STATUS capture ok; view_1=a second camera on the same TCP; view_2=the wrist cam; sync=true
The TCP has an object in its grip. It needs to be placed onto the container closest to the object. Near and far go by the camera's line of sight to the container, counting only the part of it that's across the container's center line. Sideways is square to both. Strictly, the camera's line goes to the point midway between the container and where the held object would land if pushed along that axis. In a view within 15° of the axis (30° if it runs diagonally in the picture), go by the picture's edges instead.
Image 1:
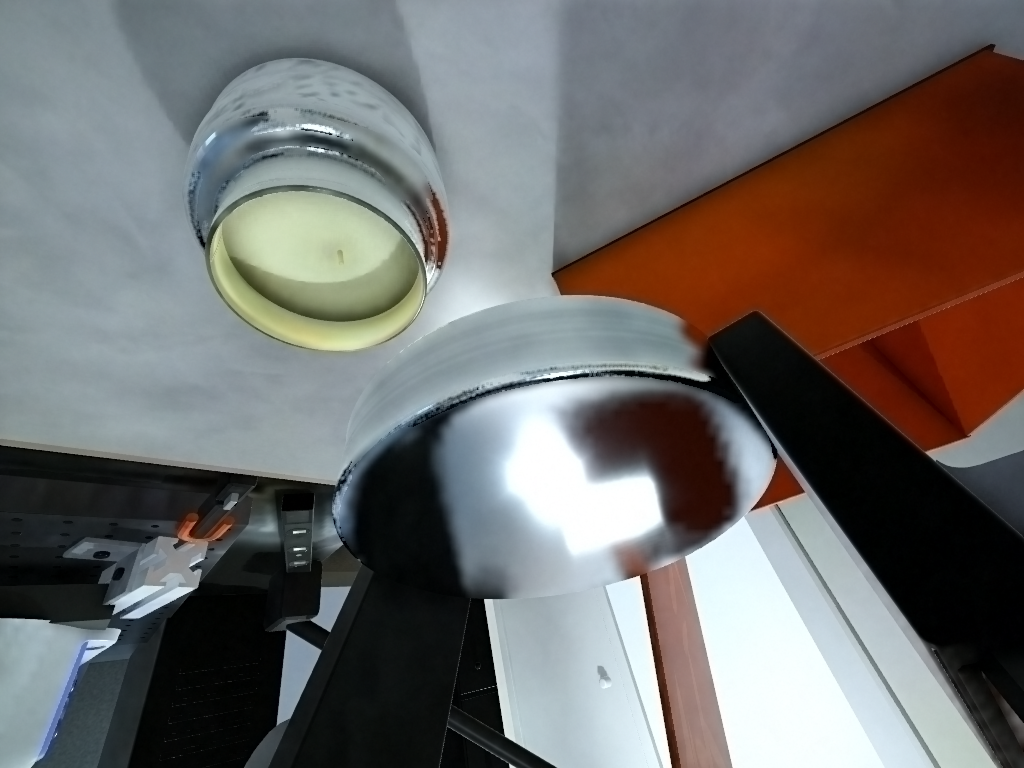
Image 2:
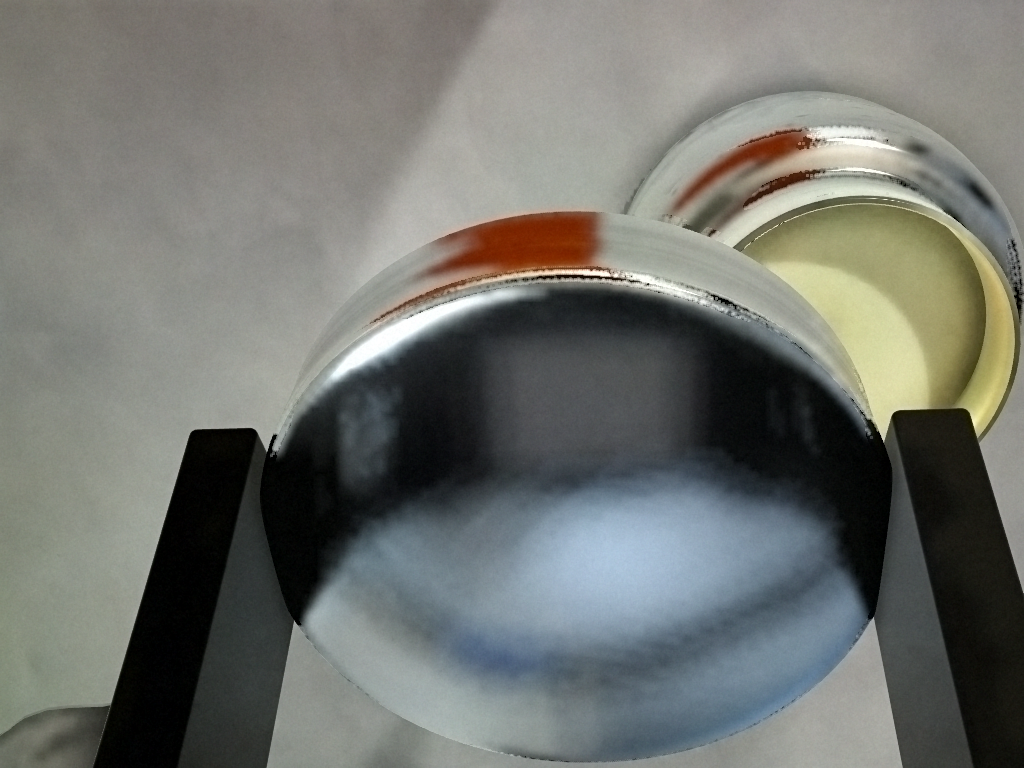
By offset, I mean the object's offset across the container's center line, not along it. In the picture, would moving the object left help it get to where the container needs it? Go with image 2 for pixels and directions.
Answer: No

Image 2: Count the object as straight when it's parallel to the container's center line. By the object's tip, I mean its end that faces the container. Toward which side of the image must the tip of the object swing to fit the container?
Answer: Left

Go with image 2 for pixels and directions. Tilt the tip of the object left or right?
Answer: Left

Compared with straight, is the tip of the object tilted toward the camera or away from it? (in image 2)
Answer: The tip is tilted 10° toward the camera.

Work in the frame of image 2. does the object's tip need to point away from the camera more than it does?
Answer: yes

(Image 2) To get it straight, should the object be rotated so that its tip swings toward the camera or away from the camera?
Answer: Away from the camera

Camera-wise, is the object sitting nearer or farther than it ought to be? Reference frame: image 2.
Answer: nearer

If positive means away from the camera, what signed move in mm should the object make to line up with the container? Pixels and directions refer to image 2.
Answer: +28.7 mm

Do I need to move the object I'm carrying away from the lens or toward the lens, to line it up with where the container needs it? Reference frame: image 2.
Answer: I need to move it away from the lens.
